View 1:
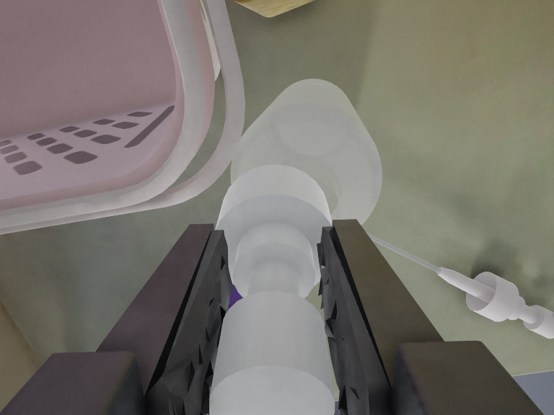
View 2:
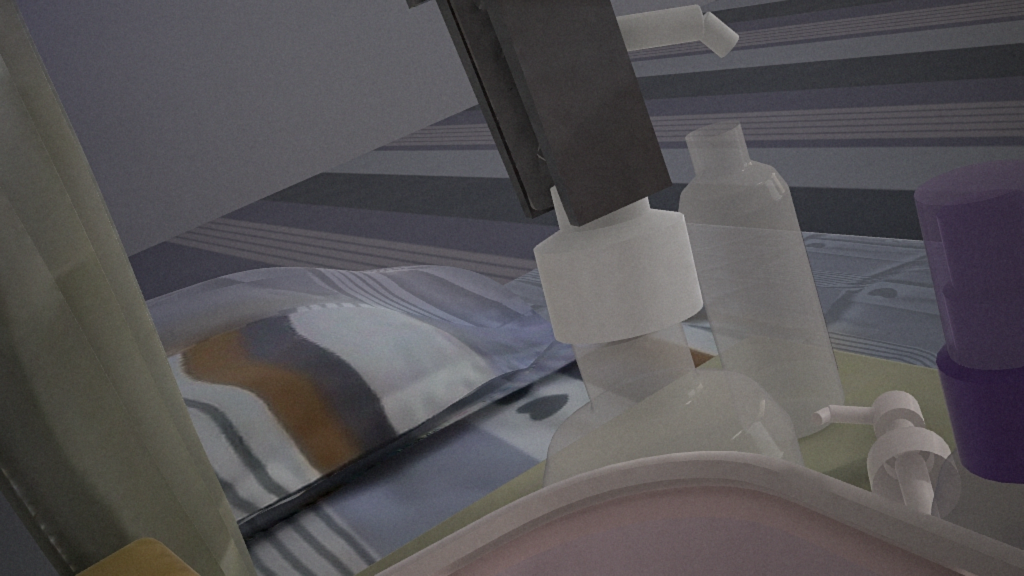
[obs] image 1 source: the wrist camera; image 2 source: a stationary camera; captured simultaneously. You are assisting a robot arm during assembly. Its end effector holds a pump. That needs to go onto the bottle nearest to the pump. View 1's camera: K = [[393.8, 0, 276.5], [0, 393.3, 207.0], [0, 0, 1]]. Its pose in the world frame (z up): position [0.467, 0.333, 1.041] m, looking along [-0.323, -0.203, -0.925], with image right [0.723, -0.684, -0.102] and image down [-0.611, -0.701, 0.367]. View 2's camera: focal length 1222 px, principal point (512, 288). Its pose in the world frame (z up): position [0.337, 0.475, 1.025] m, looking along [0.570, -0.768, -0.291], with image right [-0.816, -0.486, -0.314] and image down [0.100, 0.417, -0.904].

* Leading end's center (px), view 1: (275, 212)
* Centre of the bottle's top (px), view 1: (303, 194)
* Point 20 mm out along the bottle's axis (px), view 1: (299, 223)
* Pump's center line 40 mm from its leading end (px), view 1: (270, 350)
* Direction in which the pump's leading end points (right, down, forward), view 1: [0.01, -0.50, 0.87]
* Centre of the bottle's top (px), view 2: (644, 392)
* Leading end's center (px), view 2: (628, 322)
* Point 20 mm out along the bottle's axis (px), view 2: (611, 287)
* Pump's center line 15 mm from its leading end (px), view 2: (611, 234)
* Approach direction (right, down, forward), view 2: [0.31, 0.90, 0.29]
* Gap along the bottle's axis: 15.4 mm
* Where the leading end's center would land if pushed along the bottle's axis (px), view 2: (654, 404)
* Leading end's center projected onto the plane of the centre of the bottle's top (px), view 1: (281, 191)
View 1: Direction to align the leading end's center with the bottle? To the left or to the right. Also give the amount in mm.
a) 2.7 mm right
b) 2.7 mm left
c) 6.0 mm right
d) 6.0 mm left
c
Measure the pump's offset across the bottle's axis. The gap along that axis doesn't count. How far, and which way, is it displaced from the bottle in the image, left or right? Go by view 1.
6.0 mm left
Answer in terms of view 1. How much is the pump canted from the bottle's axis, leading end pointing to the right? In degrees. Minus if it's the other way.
-6
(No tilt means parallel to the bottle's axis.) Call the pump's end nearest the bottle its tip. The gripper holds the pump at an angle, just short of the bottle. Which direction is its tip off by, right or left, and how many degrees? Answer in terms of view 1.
Left, 6 degrees
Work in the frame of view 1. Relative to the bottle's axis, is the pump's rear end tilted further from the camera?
Yes
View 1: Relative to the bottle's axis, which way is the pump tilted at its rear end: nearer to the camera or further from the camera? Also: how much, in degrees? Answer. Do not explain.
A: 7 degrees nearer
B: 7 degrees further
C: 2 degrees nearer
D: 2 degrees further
B
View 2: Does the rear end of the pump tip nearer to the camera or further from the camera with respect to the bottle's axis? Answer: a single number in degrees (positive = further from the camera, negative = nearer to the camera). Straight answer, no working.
7
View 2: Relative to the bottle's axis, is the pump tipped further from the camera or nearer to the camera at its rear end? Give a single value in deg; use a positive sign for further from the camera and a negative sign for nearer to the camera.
7
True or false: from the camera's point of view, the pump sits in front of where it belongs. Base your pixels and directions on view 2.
True
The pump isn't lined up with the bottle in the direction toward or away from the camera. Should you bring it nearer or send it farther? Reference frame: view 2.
Farther
